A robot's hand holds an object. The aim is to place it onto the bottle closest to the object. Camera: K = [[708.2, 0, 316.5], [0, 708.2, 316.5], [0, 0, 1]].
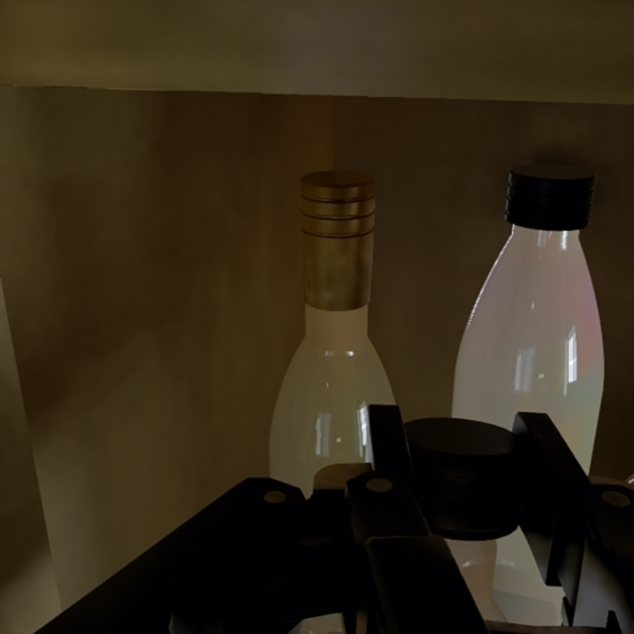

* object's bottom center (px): (453, 512)
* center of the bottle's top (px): (442, 539)
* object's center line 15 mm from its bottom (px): (458, 450)
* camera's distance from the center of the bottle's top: 17.6 cm
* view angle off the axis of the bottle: 51°
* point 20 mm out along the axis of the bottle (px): (447, 467)
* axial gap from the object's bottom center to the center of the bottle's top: 0.6 cm
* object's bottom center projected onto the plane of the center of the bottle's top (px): (451, 532)
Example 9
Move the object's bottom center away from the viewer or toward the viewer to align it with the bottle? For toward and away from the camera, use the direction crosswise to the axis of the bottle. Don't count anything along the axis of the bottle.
toward
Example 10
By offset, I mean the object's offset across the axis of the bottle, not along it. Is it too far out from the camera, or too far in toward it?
Too far out from the camera, 3 mm.
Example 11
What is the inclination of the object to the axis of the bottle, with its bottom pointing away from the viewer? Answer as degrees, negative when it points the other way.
-14
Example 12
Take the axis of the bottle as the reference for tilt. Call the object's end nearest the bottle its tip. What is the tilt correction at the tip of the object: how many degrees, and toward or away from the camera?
14° away from the camera
